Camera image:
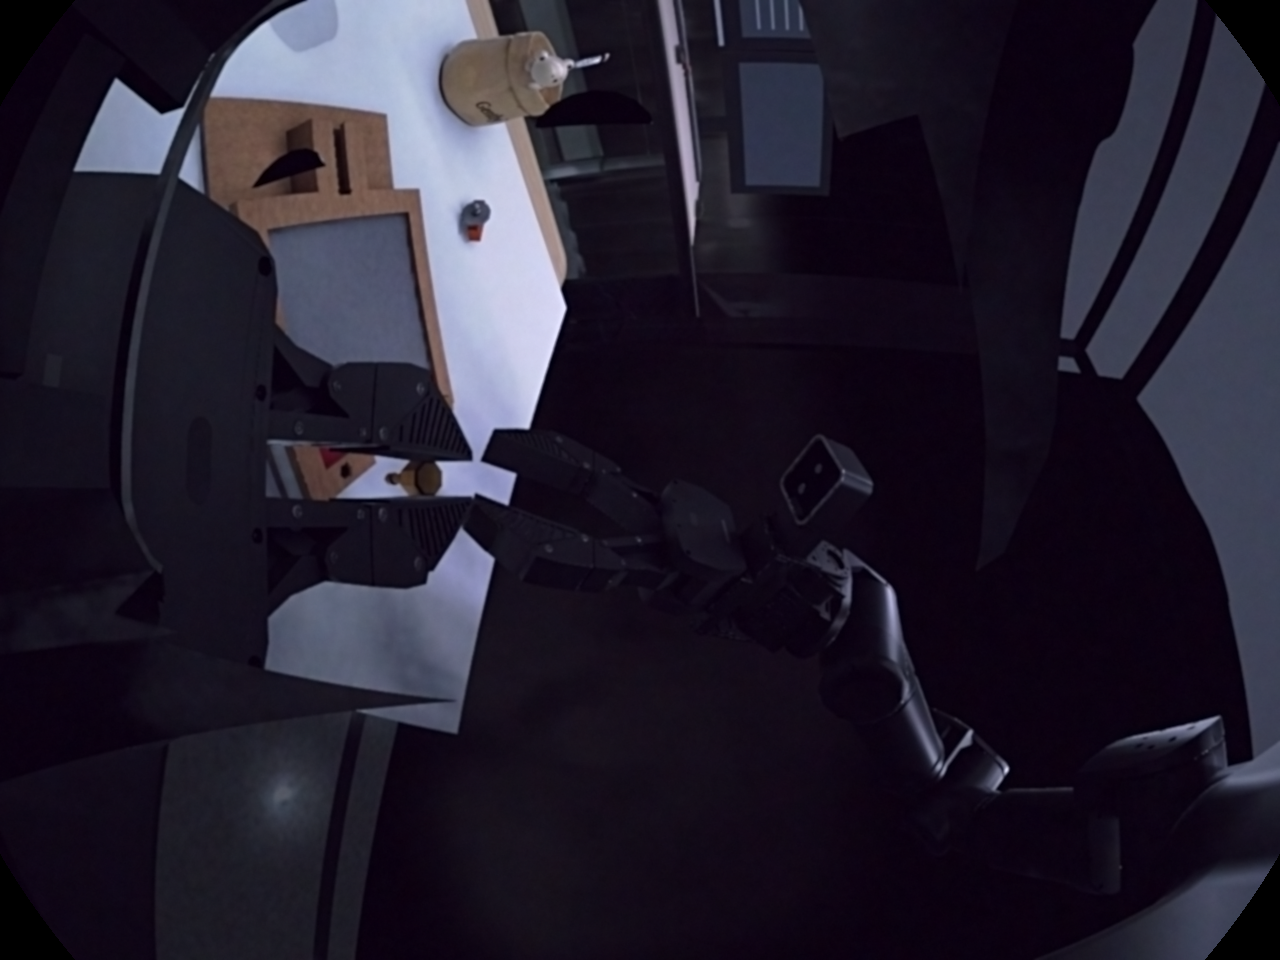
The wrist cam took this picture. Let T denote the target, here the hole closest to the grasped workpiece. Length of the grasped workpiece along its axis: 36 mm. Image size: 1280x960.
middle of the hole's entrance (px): [346, 471]
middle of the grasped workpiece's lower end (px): [386, 478]
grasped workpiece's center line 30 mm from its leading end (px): [421, 478]
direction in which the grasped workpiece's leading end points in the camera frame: [-0.86, 0.00, 0.50]
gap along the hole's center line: 30.0 mm
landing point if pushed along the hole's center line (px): [342, 477]

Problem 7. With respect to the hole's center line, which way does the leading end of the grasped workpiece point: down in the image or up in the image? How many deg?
down, 1°

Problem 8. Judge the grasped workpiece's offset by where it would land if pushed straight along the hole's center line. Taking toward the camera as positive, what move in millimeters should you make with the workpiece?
-2.8 mm

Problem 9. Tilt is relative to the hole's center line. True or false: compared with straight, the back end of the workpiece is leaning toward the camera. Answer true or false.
true

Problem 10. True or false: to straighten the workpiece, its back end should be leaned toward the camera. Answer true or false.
false
